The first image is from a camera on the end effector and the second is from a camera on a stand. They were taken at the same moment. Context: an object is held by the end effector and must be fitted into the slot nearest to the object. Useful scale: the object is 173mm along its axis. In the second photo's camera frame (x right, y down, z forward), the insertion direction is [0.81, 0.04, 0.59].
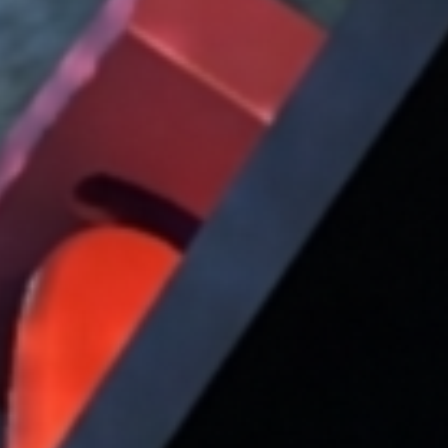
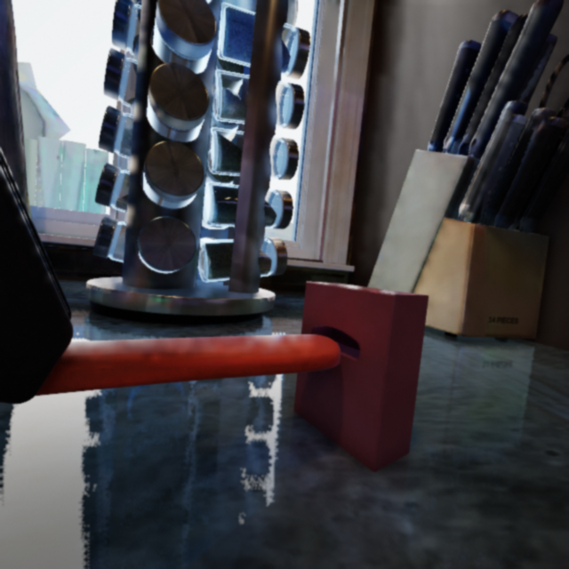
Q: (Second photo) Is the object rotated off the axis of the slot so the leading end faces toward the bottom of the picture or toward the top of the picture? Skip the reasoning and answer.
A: down
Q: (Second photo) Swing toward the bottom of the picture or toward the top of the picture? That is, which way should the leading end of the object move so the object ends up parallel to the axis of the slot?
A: up
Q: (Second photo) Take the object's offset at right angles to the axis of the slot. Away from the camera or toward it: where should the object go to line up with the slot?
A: Toward it
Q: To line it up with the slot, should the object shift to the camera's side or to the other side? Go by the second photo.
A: the camera's side
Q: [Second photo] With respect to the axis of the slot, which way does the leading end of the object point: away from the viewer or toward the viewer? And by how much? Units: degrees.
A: away, 5 degrees
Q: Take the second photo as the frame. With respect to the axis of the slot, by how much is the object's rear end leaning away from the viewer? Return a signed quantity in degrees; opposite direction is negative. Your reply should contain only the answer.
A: -5
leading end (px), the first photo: (150, 258)
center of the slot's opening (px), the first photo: (174, 239)
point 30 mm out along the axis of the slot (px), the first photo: (112, 435)
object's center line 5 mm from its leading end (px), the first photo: (145, 288)
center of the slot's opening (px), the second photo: (333, 339)
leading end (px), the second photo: (327, 346)
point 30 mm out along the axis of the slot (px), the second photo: (256, 347)
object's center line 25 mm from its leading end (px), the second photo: (269, 351)
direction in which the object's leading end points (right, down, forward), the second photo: [0.76, 0.09, 0.65]
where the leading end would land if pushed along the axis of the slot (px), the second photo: (330, 346)
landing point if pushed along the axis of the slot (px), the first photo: (153, 250)
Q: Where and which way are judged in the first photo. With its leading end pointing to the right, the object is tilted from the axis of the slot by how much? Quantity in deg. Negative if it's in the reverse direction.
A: -5
